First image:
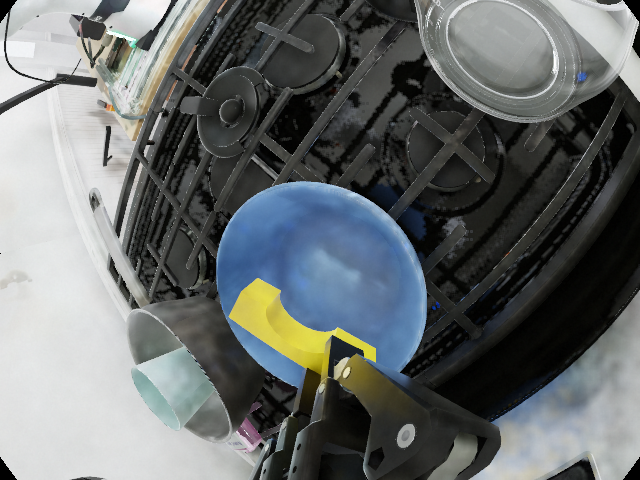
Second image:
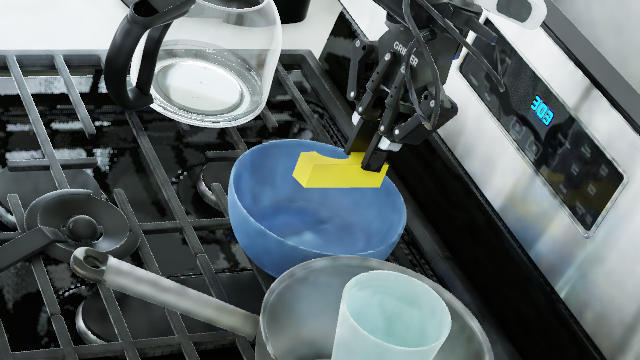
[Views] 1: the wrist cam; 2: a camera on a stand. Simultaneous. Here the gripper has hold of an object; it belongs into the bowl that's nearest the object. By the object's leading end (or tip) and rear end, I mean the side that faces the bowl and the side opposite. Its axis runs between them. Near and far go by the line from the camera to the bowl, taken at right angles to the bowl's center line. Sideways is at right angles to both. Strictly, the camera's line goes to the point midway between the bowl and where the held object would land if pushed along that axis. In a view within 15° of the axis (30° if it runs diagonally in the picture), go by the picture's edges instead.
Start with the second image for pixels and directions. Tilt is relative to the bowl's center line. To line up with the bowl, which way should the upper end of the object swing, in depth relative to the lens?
Toward the lens
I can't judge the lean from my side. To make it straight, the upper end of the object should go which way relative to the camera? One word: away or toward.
toward
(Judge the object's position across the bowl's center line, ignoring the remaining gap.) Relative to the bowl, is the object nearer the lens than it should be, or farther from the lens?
Farther
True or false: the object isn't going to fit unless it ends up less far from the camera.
True
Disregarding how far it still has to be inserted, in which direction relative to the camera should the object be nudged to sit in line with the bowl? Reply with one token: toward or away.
toward
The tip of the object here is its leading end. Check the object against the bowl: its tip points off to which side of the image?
Left
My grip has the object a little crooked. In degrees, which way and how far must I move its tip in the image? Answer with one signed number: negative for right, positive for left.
-3°
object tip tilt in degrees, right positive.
-3
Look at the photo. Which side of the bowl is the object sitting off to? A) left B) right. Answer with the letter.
B
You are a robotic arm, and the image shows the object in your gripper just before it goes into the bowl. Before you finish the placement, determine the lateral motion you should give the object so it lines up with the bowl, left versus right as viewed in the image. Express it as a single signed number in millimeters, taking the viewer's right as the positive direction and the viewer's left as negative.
-10.4 mm
